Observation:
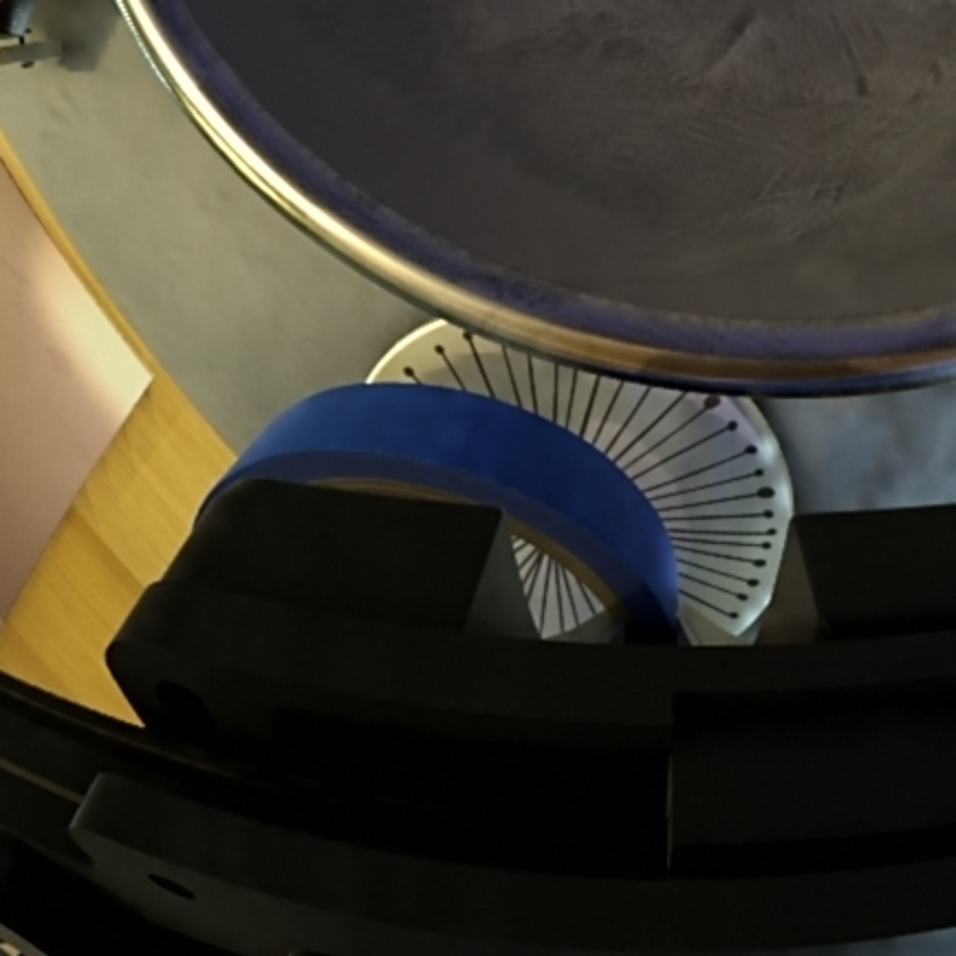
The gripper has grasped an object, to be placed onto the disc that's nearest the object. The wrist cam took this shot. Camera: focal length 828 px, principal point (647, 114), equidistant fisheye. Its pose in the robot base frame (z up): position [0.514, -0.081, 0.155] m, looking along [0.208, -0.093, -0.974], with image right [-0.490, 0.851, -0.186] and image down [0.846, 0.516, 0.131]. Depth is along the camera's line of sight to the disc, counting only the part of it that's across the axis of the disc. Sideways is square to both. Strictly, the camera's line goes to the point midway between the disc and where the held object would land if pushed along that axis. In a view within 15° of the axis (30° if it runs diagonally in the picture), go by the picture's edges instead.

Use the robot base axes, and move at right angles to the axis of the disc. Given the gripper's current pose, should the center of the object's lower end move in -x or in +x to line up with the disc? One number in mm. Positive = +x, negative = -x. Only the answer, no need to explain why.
-10.3
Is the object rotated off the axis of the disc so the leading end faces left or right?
left
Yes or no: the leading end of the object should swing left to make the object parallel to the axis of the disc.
no
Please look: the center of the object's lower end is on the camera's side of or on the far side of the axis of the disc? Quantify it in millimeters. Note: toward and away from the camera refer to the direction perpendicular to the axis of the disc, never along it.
far side, 9.6 mm
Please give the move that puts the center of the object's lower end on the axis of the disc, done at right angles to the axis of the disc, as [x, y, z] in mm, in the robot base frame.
[-10.3, 12.5, 0.0]
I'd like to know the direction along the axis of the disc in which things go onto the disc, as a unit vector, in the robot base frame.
[0.00, 0.00, -1.00]
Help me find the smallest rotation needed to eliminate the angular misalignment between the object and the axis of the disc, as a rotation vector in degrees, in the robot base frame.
[9, 4, 0]
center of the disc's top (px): (553, 518)
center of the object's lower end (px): (444, 581)
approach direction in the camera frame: [0.19, -0.13, 0.97]
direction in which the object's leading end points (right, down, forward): [0.02, -0.15, 0.99]
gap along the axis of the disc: 25.0 mm
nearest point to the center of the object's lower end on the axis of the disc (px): (517, 586)
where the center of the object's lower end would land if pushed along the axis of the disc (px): (486, 517)
